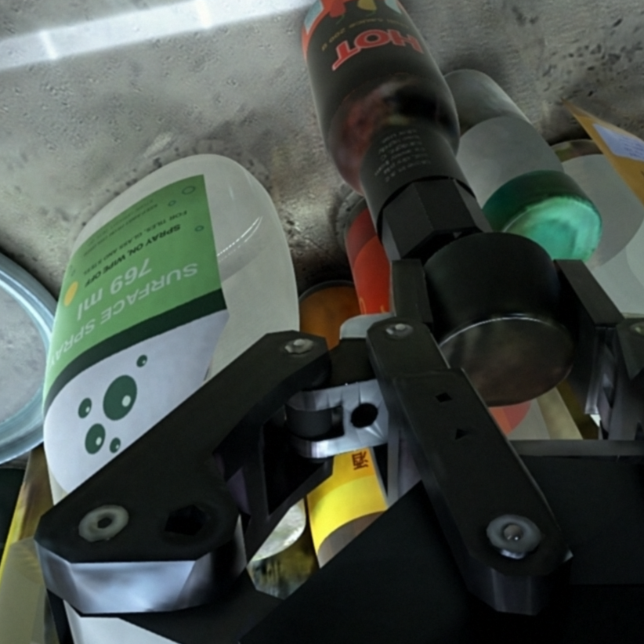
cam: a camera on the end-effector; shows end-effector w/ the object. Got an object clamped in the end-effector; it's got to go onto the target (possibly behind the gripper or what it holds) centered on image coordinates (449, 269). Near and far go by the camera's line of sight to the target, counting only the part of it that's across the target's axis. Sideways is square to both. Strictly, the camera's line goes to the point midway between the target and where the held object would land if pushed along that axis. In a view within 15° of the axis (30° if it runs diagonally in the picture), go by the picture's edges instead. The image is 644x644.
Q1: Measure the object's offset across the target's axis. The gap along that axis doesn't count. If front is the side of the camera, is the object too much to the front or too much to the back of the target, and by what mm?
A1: Too much to the front, 1.2 mm.
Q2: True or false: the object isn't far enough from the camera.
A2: True
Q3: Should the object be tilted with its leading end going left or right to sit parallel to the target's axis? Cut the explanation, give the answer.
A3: Left
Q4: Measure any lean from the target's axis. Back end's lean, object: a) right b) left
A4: b
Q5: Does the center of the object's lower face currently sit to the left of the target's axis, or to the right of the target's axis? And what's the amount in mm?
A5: 6.6 mm right
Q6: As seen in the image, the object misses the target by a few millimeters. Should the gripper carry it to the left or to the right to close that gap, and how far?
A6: To the left, 6.6 mm
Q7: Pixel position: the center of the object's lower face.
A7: (485, 284)
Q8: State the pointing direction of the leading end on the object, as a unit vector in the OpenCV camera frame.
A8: [-0.03, -0.70, 0.72]
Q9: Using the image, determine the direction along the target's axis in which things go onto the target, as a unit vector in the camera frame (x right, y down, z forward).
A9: [-0.19, -0.65, 0.73]
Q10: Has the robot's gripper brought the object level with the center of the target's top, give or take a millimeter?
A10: No
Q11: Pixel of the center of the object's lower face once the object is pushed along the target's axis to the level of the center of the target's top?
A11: (471, 256)
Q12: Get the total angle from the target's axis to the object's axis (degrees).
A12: 10.0
